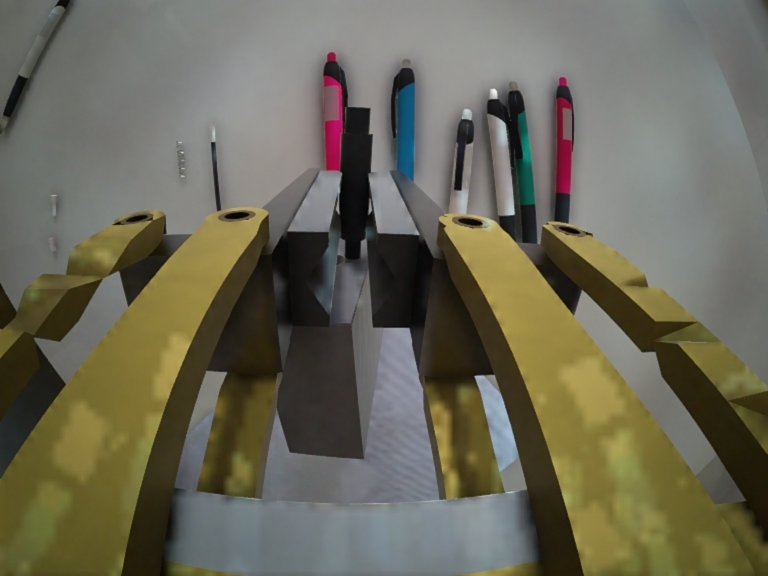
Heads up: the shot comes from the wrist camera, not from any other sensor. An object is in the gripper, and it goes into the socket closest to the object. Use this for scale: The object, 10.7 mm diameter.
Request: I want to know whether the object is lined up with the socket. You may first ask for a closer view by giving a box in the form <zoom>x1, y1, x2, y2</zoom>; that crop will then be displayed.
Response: <zoom>290, 150, 460, 320</zoom>
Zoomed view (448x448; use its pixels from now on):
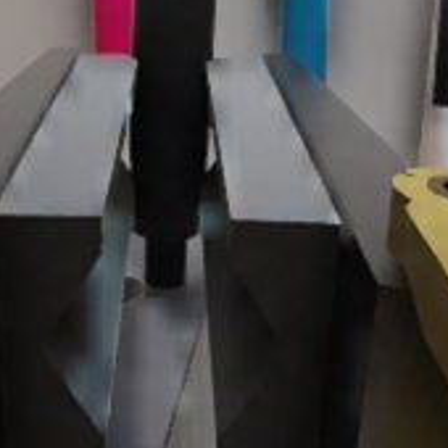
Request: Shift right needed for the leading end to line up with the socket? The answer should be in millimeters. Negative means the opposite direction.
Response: -9.0
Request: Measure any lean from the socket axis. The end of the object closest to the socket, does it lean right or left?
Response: It leans left.
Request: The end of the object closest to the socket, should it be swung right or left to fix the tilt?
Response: It should be swung right.
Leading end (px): [165, 280]
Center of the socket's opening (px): [101, 290]
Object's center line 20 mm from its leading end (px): [169, 142]
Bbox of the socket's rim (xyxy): [58, 275, 145, 307]
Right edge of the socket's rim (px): [144, 287]
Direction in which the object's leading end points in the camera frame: [-0.06, 0.89, 0.44]
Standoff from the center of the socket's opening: 0.8 mm
